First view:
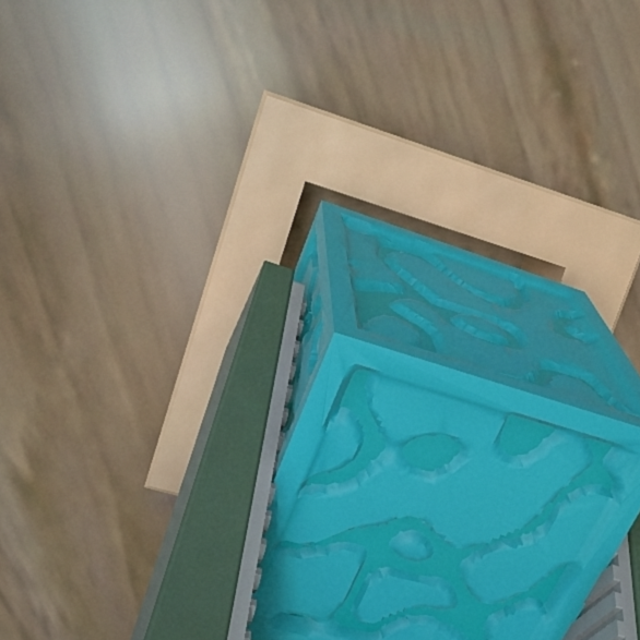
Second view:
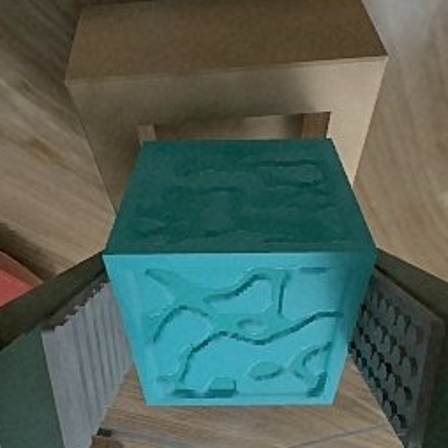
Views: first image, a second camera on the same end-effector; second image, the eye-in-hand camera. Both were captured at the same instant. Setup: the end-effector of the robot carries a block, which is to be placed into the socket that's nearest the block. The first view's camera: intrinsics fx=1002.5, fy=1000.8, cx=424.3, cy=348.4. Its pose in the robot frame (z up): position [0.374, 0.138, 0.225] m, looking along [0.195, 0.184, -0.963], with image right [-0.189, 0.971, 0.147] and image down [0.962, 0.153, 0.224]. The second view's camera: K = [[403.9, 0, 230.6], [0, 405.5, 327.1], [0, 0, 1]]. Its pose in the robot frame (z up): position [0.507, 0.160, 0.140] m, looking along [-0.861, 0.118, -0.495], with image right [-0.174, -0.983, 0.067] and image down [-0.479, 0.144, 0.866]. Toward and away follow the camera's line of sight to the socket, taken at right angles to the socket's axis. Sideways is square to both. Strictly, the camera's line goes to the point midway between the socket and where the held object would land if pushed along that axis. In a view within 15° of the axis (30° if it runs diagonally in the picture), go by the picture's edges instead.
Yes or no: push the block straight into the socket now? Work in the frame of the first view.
No. Tilt the block's tail end 7 degrees to the right and 12 degrees toward the viewer, pivoting on its leading end. Then push it straight in.
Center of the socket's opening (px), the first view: (395, 355)
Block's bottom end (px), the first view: (404, 368)
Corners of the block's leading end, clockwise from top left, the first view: (321, 200), (584, 291), (473, 509), (229, 443)
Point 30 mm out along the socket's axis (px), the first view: (416, 397)
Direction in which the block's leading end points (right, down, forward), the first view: [-0.12, -0.45, 0.88]
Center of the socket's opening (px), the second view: (235, 195)
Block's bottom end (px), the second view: (237, 221)
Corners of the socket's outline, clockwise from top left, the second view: (135, 126), (331, 111), (306, 244), (168, 254)
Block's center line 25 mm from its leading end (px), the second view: (238, 273)
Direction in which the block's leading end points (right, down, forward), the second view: [0.00, -0.73, 0.68]
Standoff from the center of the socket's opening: 11.3 mm
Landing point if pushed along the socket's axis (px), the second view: (235, 196)
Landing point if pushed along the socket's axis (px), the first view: (397, 354)
